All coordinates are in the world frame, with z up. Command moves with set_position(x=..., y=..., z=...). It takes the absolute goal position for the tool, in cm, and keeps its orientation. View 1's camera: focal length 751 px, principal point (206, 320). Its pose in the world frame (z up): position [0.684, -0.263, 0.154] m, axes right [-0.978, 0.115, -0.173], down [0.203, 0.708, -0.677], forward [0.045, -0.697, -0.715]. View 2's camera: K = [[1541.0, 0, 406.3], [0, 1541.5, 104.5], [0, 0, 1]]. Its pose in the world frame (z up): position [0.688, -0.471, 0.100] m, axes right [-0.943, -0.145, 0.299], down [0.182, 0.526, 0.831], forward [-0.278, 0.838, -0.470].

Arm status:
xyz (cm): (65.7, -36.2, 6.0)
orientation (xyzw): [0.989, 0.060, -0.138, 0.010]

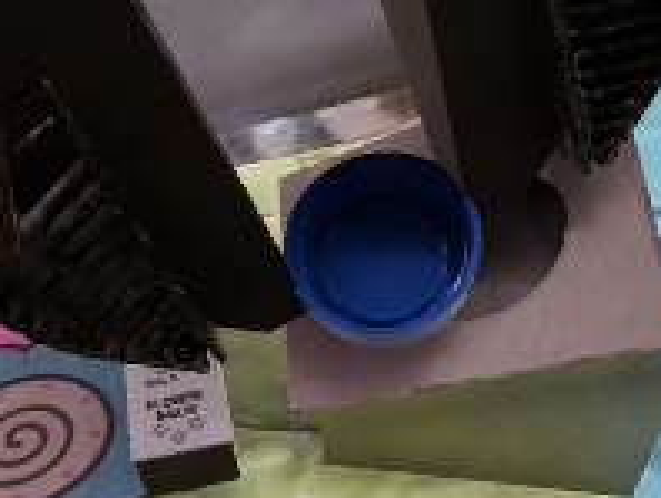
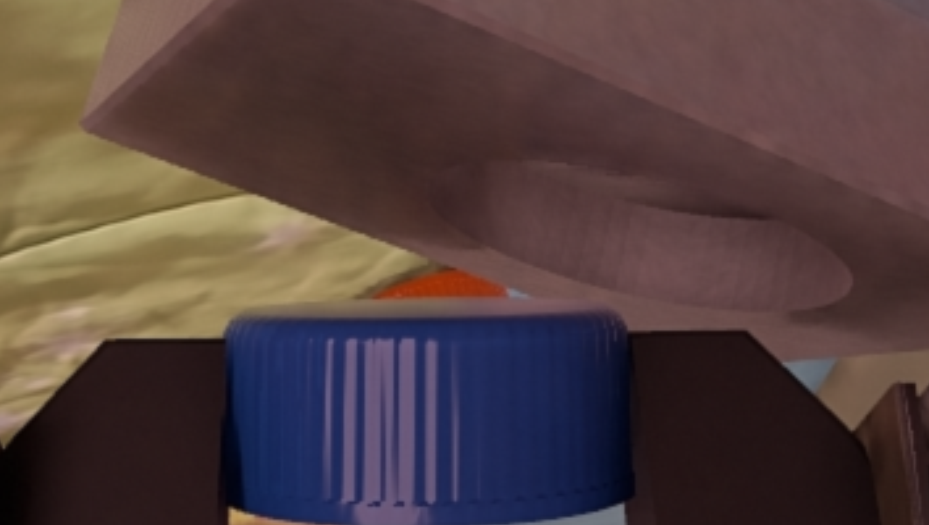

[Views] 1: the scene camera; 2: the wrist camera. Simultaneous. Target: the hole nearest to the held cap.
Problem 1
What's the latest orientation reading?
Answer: [0.989, 0.060, -0.138, 0.010]
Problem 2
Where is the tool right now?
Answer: (65.7, -36.2, 6.0)
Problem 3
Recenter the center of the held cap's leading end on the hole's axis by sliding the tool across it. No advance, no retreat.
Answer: set_position(x=64.5, y=-36.3, z=6.8)
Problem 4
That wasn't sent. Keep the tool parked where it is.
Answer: set_position(x=65.7, y=-36.2, z=6.0)
